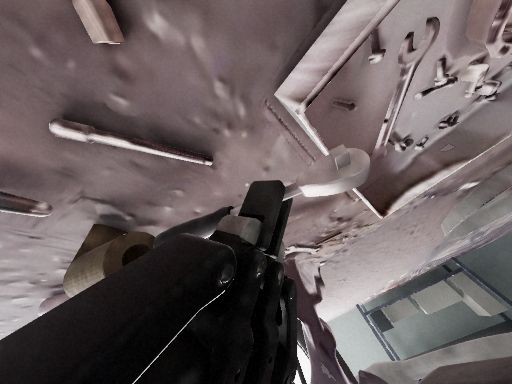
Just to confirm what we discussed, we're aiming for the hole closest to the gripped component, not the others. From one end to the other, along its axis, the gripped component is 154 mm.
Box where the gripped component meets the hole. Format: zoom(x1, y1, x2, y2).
zoom(120, 180, 250, 310)
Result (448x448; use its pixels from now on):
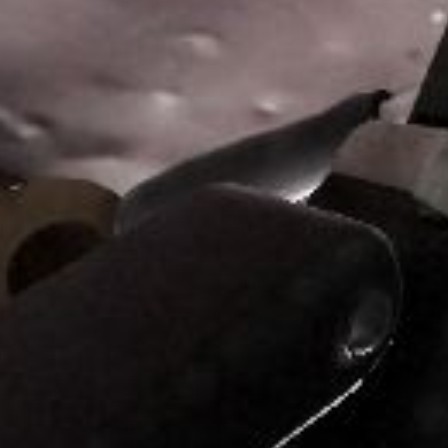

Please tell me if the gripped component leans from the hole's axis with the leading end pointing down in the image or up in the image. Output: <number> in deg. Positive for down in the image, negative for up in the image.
+0.5

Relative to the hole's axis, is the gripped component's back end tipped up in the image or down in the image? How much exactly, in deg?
up, 0.5 deg

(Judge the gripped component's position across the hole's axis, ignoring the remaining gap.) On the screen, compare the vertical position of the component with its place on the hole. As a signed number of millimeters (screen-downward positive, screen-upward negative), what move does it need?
+3.6 mm

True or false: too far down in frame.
False

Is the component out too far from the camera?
Yes

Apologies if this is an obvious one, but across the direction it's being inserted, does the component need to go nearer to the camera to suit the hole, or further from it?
nearer
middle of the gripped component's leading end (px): (133, 225)
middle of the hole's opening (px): (62, 270)
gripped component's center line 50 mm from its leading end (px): (291, 160)
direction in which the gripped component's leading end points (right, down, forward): [-0.86, 0.38, 0.34]
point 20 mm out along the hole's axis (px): (118, 248)
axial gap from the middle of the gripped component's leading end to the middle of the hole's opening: 15.4 mm
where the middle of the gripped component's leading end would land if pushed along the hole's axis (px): (92, 242)
